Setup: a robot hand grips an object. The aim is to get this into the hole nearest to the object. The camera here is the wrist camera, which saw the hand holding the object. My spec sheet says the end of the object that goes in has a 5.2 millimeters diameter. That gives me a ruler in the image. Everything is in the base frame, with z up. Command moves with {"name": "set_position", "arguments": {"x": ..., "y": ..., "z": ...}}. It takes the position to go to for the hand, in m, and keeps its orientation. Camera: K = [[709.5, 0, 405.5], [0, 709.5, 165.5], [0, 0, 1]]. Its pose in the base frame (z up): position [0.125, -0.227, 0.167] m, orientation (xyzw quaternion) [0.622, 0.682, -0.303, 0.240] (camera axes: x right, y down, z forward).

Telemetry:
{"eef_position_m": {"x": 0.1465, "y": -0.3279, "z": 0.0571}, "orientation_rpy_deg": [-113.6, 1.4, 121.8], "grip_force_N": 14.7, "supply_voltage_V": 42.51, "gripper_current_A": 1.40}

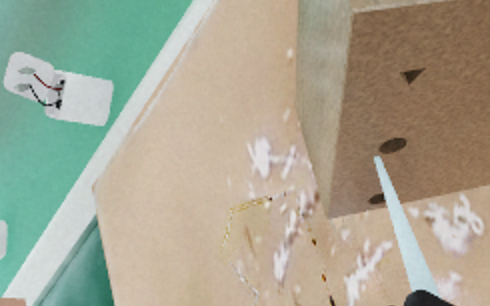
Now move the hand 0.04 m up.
{"name": "set_position", "arguments": {"x": 0.1465, "y": -0.3279, "z": 0.0971}}
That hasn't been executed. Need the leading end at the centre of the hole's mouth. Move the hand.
{"name": "set_position", "arguments": {"x": 0.1434, "y": -0.3252, "z": 0.0551}}
